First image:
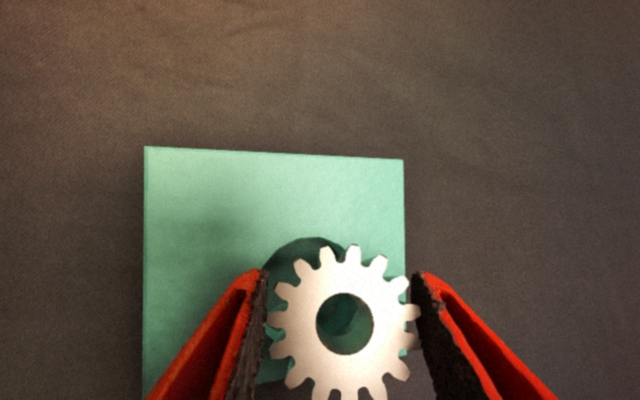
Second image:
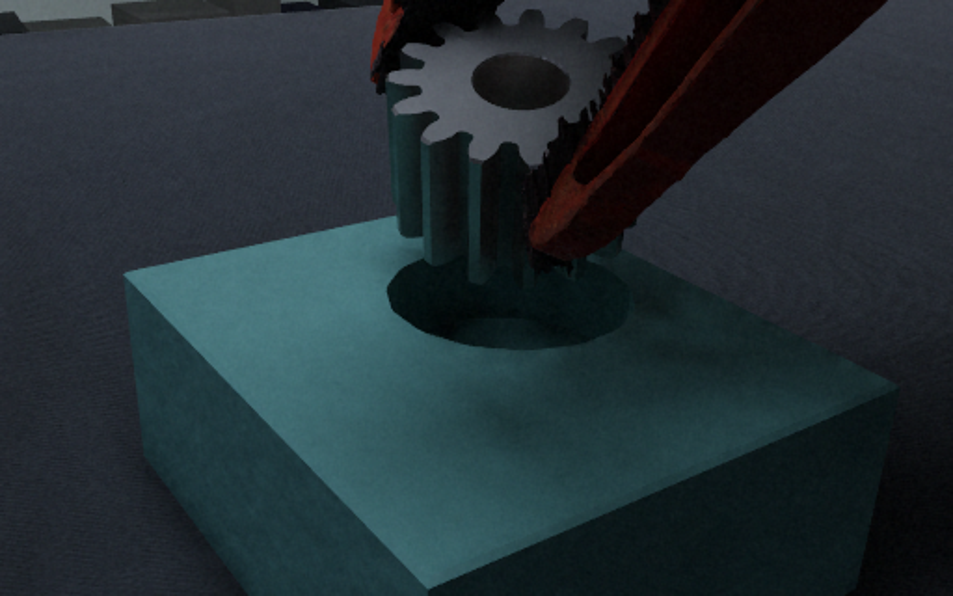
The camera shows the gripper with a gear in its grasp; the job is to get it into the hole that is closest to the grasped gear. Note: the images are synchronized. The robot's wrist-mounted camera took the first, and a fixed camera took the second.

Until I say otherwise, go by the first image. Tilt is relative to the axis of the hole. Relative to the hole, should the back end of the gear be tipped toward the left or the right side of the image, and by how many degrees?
Toward the right side, 17 degrees
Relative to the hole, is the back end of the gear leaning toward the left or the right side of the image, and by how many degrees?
Toward the left side, 17 degrees
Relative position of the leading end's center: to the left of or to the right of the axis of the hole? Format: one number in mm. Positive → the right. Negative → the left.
+5.0
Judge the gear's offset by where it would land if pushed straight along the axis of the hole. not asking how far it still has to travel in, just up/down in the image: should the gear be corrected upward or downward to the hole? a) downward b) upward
b
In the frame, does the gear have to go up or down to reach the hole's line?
It has to go up in the frame.
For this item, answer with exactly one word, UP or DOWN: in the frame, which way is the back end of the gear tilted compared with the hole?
UP
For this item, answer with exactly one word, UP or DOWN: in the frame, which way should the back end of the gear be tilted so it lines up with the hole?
DOWN
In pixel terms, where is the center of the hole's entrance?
(310, 292)
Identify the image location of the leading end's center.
(336, 312)
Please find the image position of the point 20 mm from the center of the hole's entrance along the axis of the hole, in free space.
(329, 308)
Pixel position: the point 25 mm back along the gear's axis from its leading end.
(344, 322)
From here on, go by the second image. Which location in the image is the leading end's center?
(514, 203)
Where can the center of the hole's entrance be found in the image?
(510, 292)
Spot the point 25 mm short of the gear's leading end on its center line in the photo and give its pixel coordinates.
(520, 83)
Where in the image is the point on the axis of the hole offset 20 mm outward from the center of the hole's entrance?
(515, 183)
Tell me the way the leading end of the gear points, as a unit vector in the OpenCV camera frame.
[-0.01, 0.69, 0.72]
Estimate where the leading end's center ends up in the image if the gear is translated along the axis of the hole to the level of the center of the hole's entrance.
(511, 278)
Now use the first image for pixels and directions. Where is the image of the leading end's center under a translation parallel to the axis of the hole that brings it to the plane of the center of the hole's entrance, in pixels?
(322, 301)
